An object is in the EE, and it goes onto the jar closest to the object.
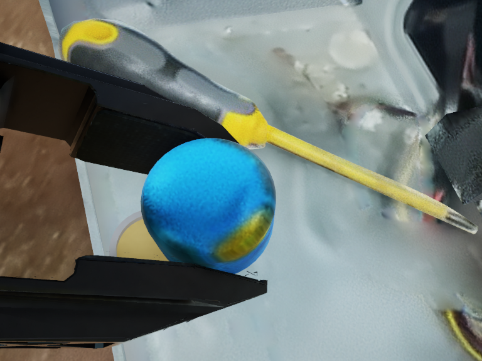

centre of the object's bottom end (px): (213, 219)
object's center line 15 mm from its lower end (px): (208, 199)
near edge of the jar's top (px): (148, 292)
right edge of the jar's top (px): (197, 250)
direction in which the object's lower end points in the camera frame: [0.03, 0.42, 0.91]
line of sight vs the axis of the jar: 17.0°
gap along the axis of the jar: 20.3 mm
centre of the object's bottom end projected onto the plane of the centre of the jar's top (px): (208, 241)
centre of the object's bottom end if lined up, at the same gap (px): (151, 226)

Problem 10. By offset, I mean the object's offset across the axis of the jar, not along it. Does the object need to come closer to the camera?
Yes.

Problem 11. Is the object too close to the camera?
No.

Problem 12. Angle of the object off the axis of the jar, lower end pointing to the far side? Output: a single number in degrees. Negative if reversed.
1.1
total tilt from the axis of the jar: 9.9°
